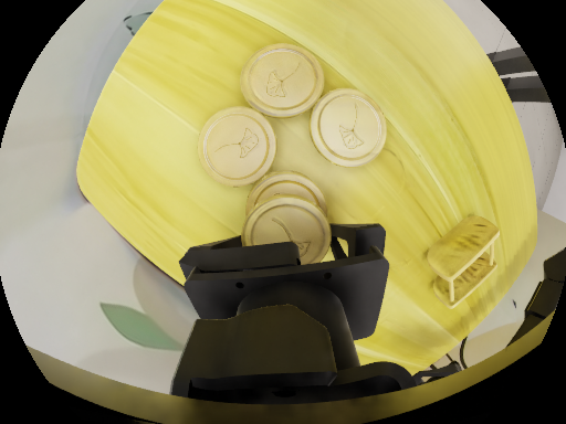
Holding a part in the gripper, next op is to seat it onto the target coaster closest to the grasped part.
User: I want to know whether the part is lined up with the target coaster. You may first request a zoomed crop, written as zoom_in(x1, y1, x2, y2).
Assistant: zoom_in(190, 150, 380, 340)
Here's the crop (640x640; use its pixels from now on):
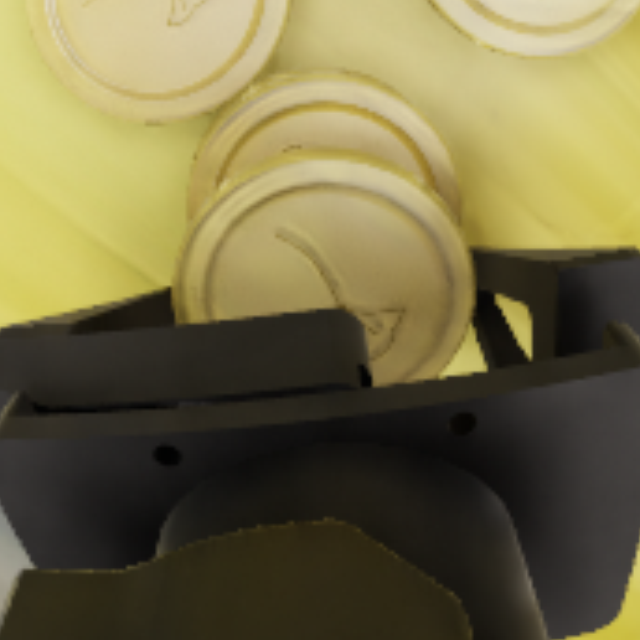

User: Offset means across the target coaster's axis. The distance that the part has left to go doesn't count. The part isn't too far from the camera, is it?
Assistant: Yes, it is.
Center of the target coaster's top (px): [324, 216]
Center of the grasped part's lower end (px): [324, 289]
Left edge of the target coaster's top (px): [184, 217]
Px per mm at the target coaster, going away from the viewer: 3.4
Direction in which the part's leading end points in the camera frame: [0.00, -0.34, 0.94]

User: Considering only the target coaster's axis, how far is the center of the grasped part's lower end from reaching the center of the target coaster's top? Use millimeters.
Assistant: Can't tell exactly from this far: probably 8 to 28 mm. A closer look would settle it.
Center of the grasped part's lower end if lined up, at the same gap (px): [325, 235]
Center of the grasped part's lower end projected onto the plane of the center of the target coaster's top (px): [323, 266]
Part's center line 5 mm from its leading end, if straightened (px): [324, 297]
